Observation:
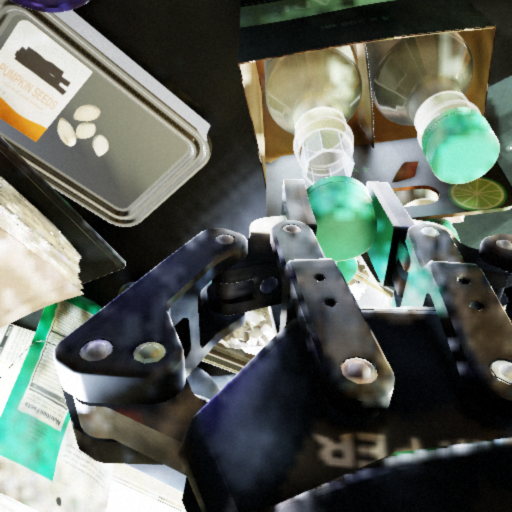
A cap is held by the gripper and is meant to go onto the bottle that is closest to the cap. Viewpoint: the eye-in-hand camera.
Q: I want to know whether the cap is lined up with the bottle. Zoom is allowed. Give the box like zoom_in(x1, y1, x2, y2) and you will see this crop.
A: zoom_in(230, 120, 410, 300)
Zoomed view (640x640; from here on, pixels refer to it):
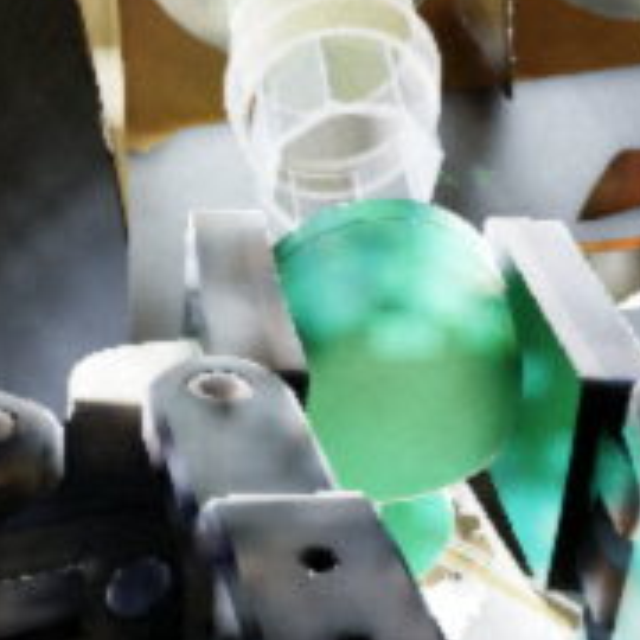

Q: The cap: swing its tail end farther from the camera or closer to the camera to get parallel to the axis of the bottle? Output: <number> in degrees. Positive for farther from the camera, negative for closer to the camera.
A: -0.8

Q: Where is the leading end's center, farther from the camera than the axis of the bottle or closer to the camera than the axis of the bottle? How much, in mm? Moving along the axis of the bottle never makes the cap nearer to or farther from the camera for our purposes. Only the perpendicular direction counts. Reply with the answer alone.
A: Closer, 2.3 mm

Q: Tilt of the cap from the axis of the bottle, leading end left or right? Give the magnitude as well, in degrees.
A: Right, 0.2°

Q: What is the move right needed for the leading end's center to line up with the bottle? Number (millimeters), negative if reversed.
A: 0.1

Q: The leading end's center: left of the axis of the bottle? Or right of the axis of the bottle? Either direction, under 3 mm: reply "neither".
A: neither
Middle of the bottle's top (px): x=349, y=178
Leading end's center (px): x=371, y=297
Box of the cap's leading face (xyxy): [248, 196, 496, 388]
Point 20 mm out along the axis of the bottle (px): x=371, y=289
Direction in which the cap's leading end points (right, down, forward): [0.00, -0.72, 0.69]
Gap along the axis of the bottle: 24.0 mm
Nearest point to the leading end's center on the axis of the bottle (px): x=375, y=314
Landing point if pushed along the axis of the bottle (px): x=345, y=161
